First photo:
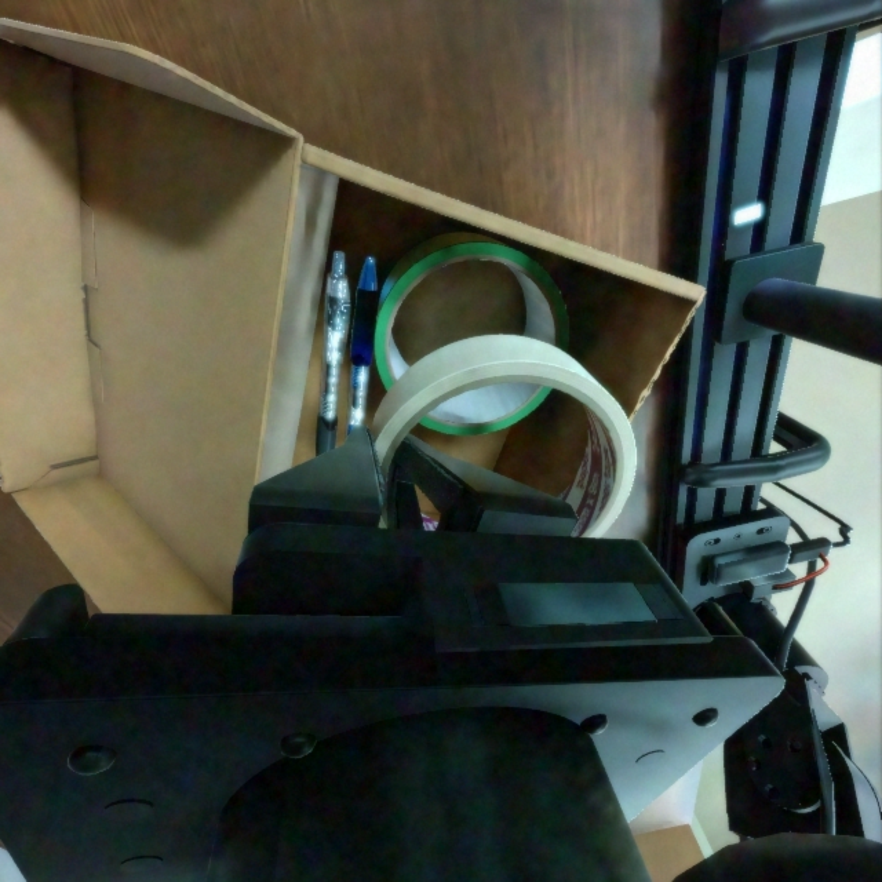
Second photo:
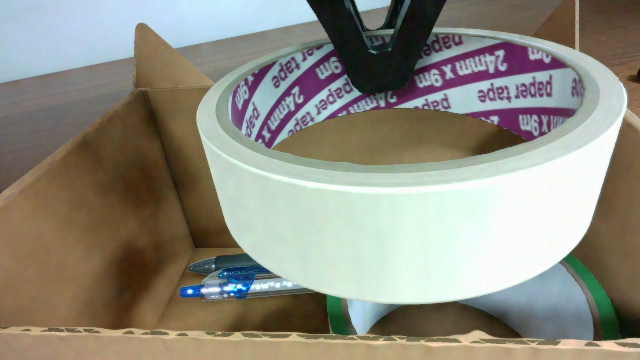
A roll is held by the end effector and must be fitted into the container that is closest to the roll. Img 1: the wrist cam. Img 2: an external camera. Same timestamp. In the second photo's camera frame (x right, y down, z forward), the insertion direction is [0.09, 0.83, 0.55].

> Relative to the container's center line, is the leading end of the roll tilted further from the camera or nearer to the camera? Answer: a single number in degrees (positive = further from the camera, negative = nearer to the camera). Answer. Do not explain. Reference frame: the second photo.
0

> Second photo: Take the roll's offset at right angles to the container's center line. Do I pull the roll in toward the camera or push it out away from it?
Push it out away from the camera, 16.6 mm.

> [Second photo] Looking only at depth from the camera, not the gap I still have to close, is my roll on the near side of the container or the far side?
It's on the near side.

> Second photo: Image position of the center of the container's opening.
[326, 156]

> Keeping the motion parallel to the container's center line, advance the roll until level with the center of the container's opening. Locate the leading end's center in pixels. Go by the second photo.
[393, 184]

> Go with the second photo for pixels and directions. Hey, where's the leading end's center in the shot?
[393, 169]

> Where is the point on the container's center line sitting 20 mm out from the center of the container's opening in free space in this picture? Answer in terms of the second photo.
[320, 94]

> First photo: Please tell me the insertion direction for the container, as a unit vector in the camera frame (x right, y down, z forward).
[-0.10, -0.49, 0.86]

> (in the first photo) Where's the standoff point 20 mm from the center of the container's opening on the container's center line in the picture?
[437, 509]

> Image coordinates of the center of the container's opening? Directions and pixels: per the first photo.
[433, 478]

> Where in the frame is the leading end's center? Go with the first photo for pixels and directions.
[488, 451]

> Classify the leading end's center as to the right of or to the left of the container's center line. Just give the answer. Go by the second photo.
right

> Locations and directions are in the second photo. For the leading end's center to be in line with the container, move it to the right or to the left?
left

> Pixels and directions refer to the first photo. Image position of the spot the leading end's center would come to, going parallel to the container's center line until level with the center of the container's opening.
[486, 445]

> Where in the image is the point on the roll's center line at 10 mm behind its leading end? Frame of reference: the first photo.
[493, 466]

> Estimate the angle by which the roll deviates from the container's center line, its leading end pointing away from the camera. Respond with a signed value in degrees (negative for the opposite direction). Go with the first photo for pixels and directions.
-1

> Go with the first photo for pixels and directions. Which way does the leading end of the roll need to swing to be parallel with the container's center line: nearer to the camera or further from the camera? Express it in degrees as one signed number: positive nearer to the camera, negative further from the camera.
-1
